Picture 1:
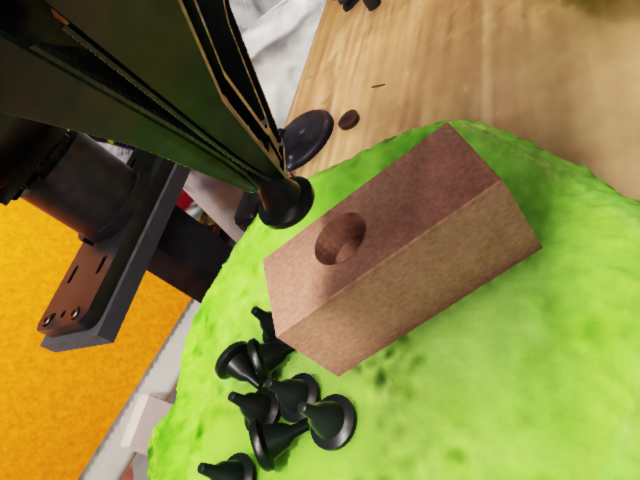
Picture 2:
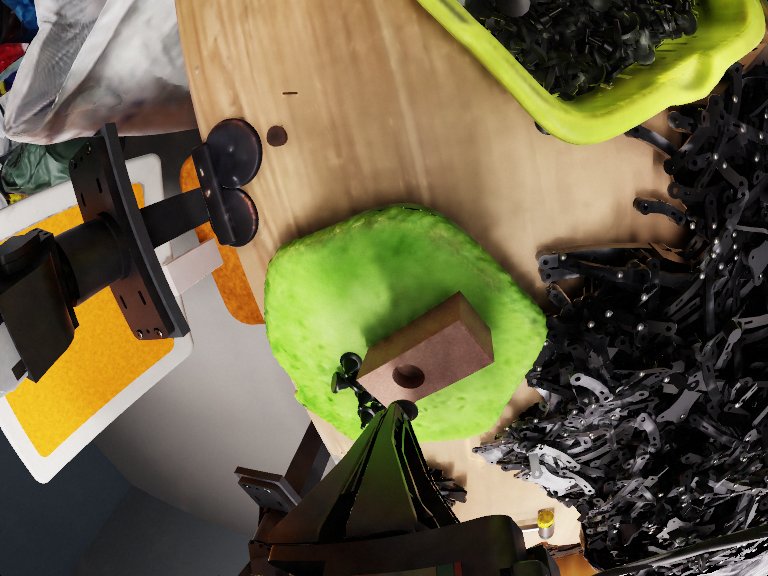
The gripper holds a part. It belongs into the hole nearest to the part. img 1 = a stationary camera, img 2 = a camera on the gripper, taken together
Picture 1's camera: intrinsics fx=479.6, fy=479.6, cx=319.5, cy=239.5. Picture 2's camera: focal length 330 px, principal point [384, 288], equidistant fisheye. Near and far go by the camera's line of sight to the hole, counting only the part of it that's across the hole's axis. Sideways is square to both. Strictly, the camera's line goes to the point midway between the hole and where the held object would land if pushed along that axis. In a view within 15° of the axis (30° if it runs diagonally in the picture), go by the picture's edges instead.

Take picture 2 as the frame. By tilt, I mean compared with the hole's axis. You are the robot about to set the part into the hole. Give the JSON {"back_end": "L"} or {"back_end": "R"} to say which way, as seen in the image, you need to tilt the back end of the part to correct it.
{"back_end": "L"}

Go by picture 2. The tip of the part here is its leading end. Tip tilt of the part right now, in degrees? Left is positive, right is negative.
+9°

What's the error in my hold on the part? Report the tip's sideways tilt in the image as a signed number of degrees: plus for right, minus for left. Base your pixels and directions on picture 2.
-9°

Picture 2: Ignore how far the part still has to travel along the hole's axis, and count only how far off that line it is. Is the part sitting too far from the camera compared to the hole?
Yes

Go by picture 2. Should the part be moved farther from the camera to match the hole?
No

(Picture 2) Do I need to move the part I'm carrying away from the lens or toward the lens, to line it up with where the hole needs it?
I need to move it toward the lens.

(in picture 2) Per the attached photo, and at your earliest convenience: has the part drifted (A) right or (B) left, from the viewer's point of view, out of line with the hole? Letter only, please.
A

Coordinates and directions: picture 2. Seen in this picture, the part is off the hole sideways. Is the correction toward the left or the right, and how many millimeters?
Toward the left, 0.7 mm

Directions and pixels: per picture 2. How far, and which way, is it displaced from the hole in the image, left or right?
0.7 mm right

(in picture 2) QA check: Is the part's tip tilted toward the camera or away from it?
The tip is tilted 2° away from the camera.
